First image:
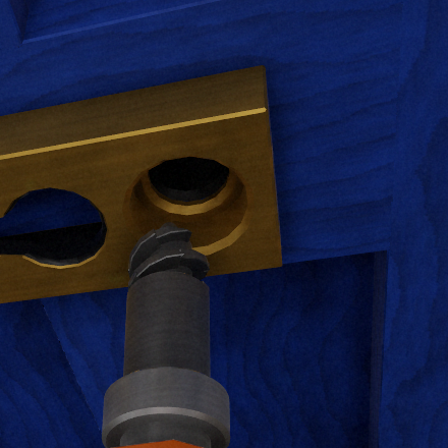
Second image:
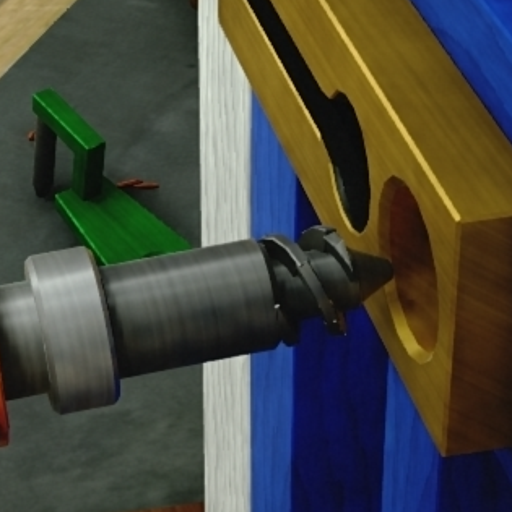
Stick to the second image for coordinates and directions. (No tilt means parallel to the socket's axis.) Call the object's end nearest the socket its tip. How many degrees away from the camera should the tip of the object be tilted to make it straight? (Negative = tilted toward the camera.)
2°
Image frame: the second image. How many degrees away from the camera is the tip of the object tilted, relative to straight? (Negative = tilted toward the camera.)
-2°
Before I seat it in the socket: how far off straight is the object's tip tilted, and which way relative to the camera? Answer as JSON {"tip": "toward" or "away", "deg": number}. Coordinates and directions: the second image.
{"tip": "toward", "deg": 2}
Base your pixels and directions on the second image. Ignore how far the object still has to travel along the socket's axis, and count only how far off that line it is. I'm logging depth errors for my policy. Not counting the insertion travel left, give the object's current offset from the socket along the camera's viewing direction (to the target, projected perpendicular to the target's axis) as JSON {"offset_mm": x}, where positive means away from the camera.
{"offset_mm": 3.9}
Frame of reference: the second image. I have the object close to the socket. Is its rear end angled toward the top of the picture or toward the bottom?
Bottom
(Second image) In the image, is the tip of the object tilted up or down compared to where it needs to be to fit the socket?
up
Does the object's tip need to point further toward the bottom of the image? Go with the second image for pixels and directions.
Yes
